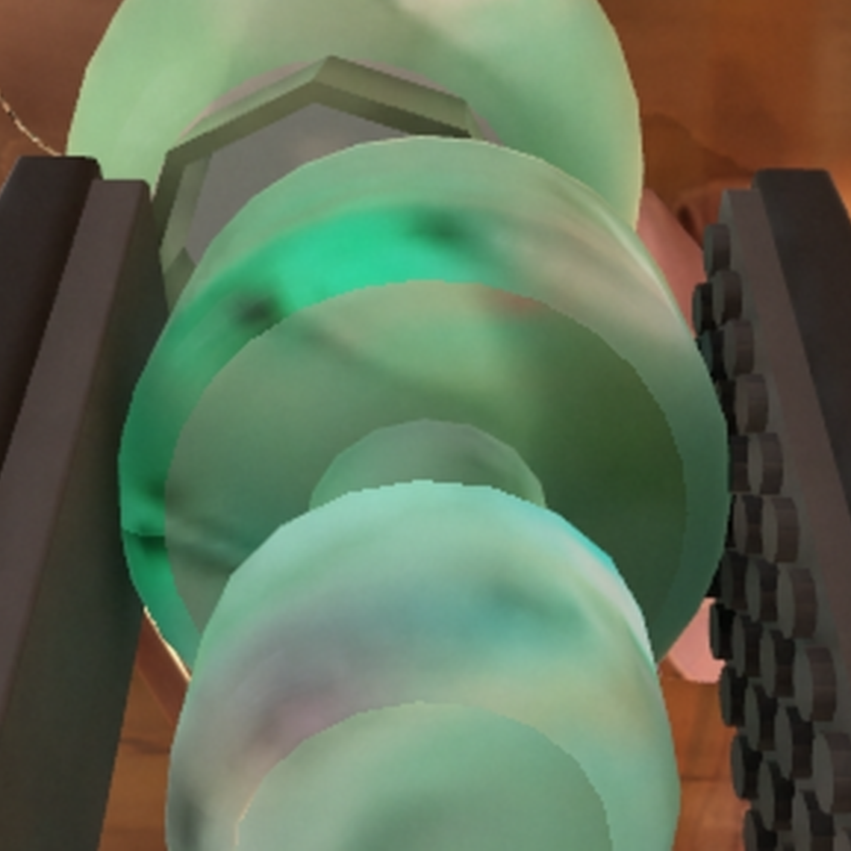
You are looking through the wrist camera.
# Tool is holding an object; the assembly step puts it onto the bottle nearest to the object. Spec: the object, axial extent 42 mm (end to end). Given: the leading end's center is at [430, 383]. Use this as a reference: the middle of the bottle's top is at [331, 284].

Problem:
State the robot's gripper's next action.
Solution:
Swing the object's rear end 4 degrees toward the viewer, pivoting on its leading end. Shift the object 8 mm to the left and 4 mm toward the viewer. Then guide it straight on.
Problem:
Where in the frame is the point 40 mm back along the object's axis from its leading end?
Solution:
[425, 821]
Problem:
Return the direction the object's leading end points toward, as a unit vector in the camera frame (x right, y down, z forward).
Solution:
[-0.07, -0.30, 0.95]
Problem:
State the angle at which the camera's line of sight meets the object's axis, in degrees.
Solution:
24 degrees
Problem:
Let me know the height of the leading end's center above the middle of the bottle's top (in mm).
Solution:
6 mm
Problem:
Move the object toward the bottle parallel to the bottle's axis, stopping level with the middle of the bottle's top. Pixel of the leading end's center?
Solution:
[431, 353]
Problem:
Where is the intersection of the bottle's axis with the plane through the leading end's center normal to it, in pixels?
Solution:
[323, 310]
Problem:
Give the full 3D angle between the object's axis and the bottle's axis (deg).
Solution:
4 degrees
